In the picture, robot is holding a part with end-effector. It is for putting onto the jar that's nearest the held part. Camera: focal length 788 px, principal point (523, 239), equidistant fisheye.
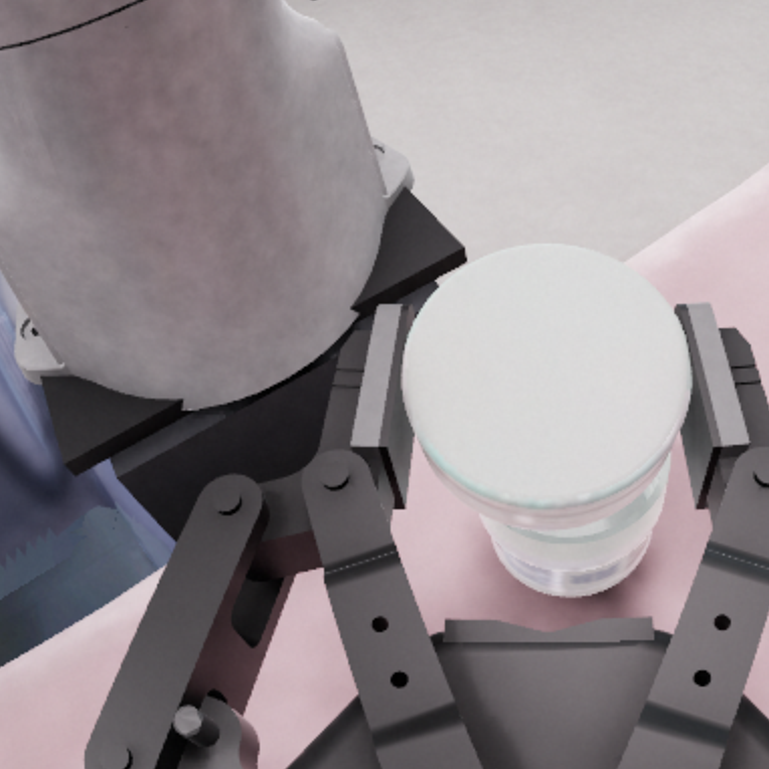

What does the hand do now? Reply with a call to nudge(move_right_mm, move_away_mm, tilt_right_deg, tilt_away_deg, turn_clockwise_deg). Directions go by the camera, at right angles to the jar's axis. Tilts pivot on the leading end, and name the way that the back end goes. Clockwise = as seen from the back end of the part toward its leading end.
nudge(4.5, 7.1, -2, 12, 0)
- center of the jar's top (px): (568, 451)
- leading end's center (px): (546, 402)
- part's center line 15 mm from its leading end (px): (546, 373)
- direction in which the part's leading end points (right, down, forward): [0.02, 0.56, 0.83]
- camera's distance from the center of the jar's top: 19.8 cm
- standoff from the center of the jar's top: 32.8 mm
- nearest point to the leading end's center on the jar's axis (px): (566, 374)
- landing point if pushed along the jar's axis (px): (551, 476)
